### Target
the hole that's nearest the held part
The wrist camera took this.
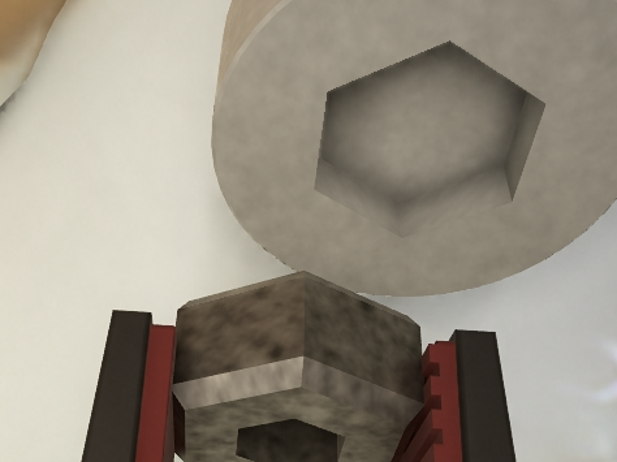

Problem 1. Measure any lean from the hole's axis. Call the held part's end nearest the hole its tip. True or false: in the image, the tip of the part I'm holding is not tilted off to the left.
True
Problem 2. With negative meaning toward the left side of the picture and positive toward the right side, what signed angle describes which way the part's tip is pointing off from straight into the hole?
+2°
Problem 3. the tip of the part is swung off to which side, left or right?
right
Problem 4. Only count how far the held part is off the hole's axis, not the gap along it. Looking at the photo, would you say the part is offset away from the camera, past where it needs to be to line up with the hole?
Yes
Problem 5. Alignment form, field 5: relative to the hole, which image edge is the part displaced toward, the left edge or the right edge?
Left edge
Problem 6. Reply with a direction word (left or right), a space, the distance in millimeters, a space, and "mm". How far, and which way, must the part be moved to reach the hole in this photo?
right 20 mm
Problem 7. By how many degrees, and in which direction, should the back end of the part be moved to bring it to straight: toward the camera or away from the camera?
9°, toward the camera
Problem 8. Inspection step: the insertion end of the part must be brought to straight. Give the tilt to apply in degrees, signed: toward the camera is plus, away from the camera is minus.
-9°
